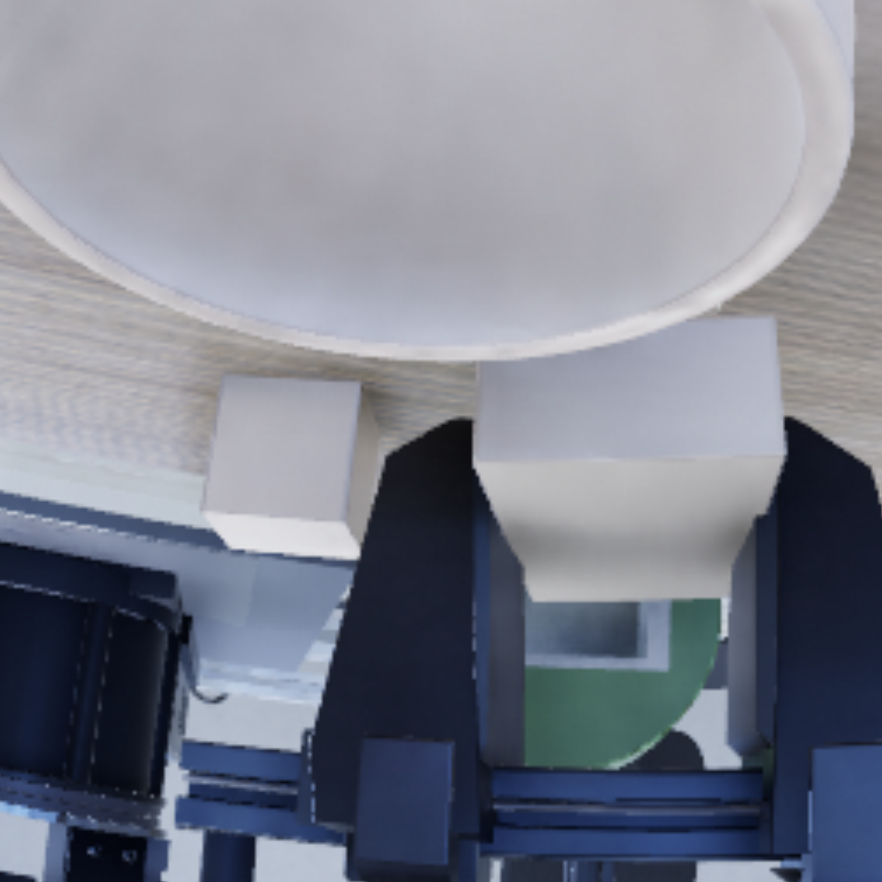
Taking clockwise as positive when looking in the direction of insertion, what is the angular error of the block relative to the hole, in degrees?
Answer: -2°
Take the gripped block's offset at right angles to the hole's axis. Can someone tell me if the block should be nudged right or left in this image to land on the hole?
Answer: It should be nudged left.
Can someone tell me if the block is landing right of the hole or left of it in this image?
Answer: It's landing right of it.
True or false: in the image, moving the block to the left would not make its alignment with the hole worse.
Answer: True
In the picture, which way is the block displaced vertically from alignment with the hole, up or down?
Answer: Up
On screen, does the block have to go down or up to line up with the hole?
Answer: Down
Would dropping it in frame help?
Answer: Yes
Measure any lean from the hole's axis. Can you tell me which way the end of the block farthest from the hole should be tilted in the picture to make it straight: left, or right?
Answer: Right
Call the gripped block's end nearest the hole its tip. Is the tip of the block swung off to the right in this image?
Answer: Yes.
